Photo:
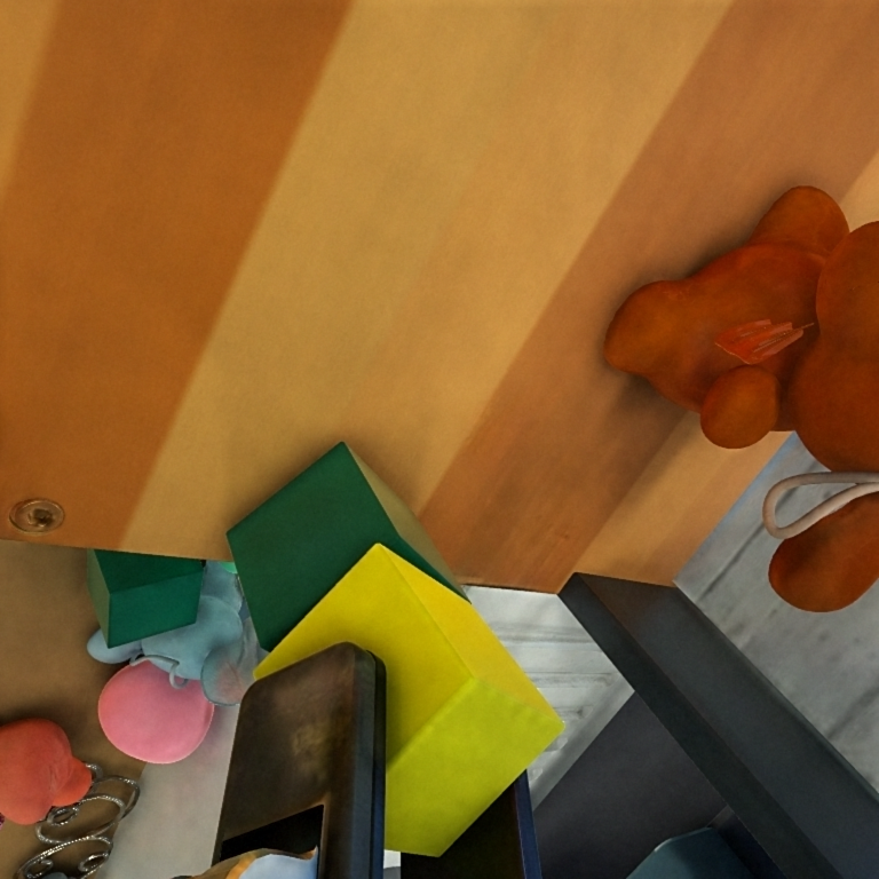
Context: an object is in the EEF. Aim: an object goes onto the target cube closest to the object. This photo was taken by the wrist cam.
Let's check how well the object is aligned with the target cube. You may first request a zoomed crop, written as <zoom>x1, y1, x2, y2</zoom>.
<zoom>50, 390, 510, 850</zoom>
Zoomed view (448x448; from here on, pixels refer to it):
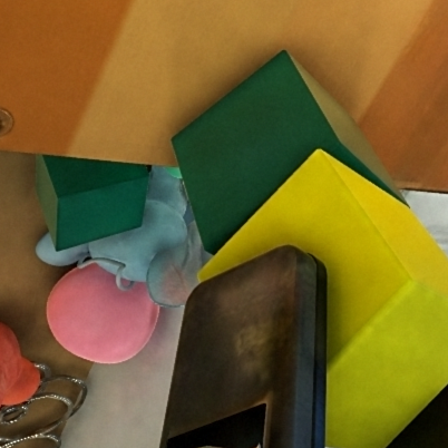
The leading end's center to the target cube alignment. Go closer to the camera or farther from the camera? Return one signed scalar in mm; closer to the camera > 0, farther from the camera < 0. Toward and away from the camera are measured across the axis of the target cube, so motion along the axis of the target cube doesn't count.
-2
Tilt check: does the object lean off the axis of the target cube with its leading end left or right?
left
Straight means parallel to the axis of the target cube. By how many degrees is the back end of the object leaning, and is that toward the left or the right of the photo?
4°, toward the right.
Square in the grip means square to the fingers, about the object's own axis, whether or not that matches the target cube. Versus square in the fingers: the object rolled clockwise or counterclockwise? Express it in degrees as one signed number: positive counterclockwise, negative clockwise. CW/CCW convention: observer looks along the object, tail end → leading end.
3
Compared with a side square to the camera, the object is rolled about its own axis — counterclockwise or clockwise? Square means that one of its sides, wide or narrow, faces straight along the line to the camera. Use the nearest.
counterclockwise
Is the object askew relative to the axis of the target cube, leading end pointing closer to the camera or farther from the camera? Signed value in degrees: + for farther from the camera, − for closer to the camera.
2
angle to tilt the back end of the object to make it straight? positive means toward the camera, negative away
-2°
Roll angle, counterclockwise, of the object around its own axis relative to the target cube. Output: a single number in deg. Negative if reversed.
6
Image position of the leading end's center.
[310, 236]
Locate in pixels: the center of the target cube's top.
[316, 229]
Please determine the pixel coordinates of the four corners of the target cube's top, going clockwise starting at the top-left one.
[201, 252], [340, 142], [413, 210], [296, 303]
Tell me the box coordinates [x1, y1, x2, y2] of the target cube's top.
[201, 142, 413, 303]
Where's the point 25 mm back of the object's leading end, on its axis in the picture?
[379, 353]
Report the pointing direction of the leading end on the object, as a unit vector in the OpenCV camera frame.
[-0.48, -0.48, 0.73]
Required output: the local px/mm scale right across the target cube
5.7
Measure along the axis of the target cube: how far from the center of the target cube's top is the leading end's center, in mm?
2 mm
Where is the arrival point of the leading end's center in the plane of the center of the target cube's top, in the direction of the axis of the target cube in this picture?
[306, 229]
